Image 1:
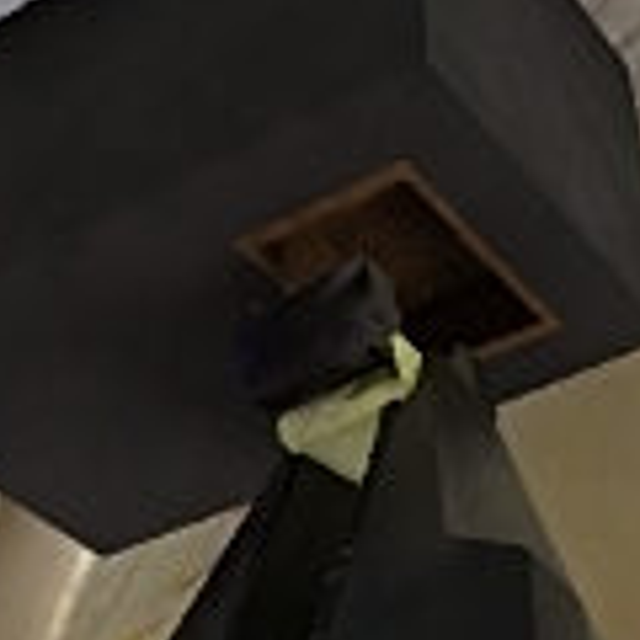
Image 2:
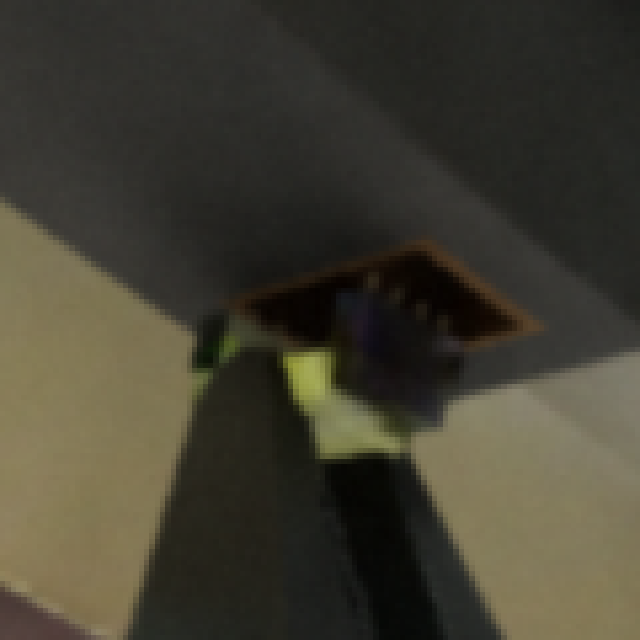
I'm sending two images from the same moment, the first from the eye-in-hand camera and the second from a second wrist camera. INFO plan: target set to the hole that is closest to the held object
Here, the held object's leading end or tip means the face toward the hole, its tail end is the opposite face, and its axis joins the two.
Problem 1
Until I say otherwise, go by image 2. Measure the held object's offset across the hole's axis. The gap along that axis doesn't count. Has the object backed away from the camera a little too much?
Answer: No

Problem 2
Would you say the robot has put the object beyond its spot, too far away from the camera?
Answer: No

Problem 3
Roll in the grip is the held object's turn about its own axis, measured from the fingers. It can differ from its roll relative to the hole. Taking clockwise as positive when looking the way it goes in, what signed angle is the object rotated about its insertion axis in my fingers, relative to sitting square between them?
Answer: 5.4°

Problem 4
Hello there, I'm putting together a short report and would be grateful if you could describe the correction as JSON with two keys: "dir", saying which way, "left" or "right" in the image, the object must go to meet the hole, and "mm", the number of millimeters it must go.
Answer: {"dir": "right", "mm": 3}

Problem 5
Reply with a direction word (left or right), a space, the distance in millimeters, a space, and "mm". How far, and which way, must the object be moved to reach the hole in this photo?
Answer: right 3 mm

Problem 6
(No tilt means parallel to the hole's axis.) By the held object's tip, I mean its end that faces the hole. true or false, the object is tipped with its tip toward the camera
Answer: true

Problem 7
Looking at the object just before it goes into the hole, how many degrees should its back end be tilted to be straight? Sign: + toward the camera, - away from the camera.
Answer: +7.7°

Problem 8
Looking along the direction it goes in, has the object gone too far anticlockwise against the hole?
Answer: No
